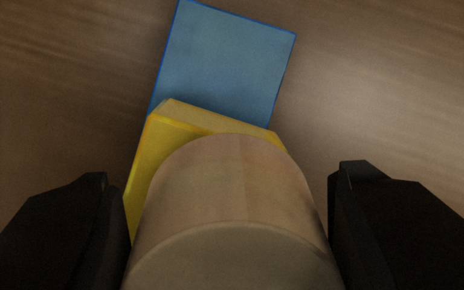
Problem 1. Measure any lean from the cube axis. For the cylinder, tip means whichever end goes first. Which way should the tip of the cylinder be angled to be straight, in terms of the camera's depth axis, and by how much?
Away from the camera, 10°
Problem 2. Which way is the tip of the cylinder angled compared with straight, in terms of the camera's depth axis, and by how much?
Toward the camera, 10°
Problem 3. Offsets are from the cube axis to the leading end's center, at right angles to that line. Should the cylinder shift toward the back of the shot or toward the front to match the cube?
Toward the back
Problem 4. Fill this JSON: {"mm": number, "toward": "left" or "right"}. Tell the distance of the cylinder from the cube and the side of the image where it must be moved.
{"mm": 6, "toward": "left"}
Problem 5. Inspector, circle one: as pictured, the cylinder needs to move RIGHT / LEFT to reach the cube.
Left
